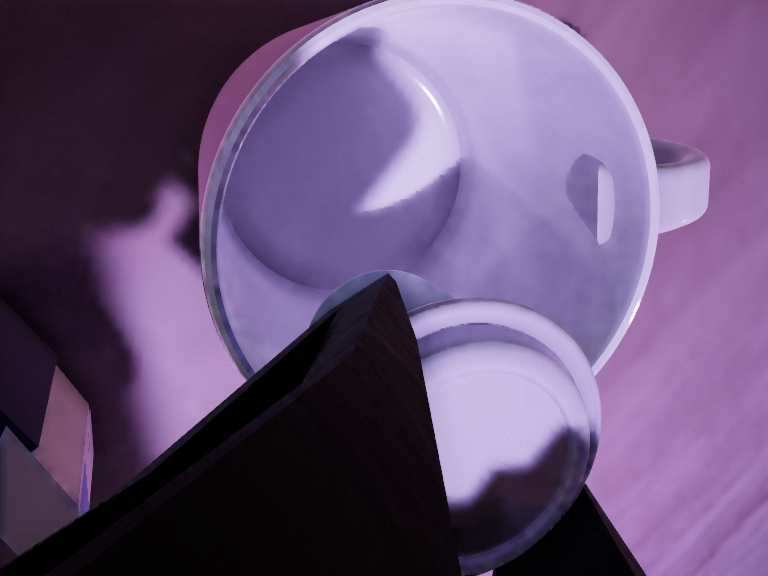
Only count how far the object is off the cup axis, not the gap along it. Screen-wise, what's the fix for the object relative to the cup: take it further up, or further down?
Take it further up on the screen.
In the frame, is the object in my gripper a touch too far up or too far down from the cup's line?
down
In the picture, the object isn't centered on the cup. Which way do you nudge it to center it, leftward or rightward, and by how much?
Rightward, 12.5 mm
